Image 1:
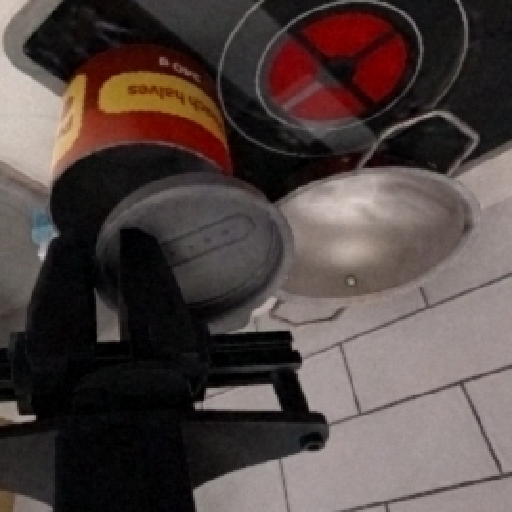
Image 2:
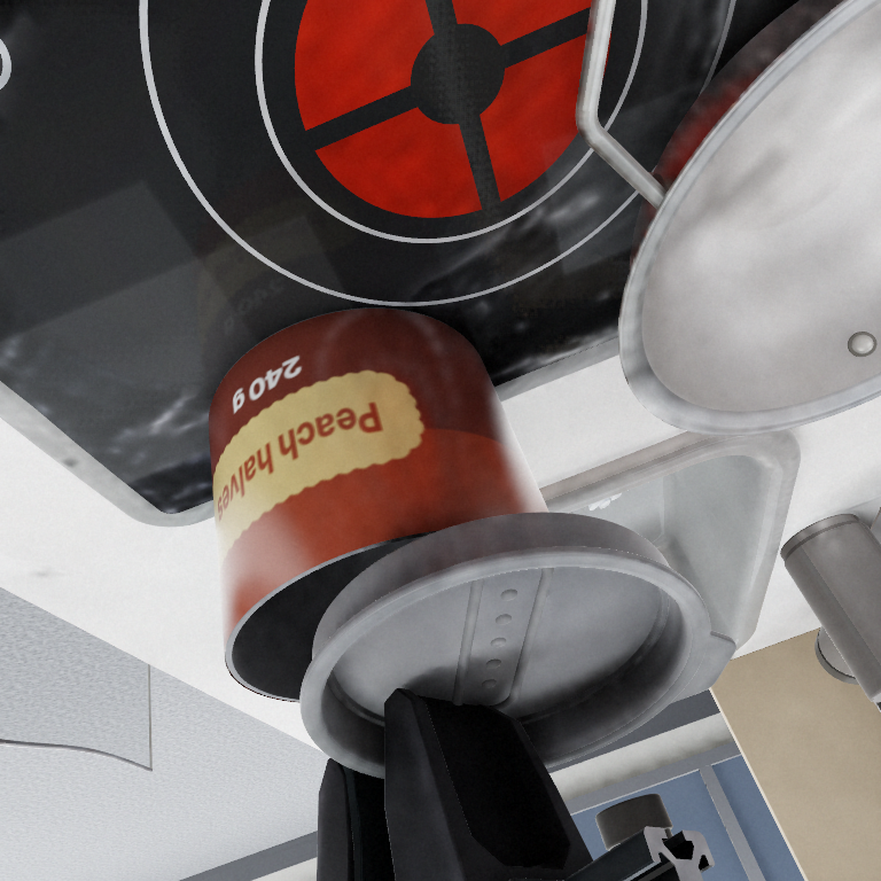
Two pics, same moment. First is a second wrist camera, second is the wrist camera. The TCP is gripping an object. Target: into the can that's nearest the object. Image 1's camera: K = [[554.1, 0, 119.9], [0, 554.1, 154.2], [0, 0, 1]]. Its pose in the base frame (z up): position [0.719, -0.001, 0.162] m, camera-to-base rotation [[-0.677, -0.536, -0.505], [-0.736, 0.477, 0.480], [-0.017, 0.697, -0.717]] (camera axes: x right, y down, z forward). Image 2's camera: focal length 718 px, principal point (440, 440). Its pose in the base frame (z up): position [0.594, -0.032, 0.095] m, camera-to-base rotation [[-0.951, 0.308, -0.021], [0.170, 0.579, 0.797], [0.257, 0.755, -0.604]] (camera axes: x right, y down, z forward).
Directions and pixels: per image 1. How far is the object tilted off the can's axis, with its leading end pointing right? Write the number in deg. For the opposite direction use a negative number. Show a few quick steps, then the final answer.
Leading end at (188, 244)
10 mm back along its center line: (193, 266)
If it were straight, that would be at (190, 269)
The difference has a component of 3.3 px right
At about 3.12 px/mm, that's 3.3 / 3.12 = 1.1 mm
Its rear end leans asin(1.1 / 10) = 6° that way, so its leading end points left
Answer: -6
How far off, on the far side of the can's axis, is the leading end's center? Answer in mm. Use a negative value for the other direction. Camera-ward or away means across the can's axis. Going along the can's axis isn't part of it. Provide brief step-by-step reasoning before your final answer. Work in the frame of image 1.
Image 1: leading end at (188, 244), can at (141, 210)
Image 2: leading end at (496, 634), can at (407, 628)
Let g be the gap along the axis, d the offset away from image 1's camera, and s the offset to the right in image 1
s ≈ 15.1 mm
In image 1 it looks 11.5 mm out along the axis: 0.77 g + 0.64 d - 0.03 s = 11.5
In image 2 it looks 14.3 mm across the axis (right is positive): 0.85 d + 0.52 s = 14.3
Solving: g = 9.2 mm, d = 7.6 mm
Answer: 7.6
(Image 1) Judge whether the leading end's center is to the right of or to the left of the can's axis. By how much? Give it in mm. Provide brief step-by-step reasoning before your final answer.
Leading end at (188, 244), can at (141, 210)
Gap along the axis ≈ 9.3 mm
Pushed straight in, it lands at (186, 222)
Its miss has a component of 43.9 px right
Scale that way ≈ 2.91 px/mm
Offset = 43.9 / 2.91 = 15.1 mm
Answer: 15.1 mm right
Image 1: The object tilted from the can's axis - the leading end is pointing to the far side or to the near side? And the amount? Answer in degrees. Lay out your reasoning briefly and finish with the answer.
If it were straight, the object would be seen about 54° from end-on
It's seen about 45° from end-on
Its rear end leans 54 - 45 = 9° to the near side, so its leading end points to the far side
Answer: 9° to the far side
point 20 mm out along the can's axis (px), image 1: (142, 259)
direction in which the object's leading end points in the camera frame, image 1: [-0.08, -0.56, 0.82]
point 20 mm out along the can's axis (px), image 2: (434, 736)
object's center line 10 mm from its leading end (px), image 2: (510, 687)
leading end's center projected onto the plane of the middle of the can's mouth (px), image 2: (480, 586)
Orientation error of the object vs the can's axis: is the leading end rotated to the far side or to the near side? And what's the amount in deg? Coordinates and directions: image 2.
10° to the far side
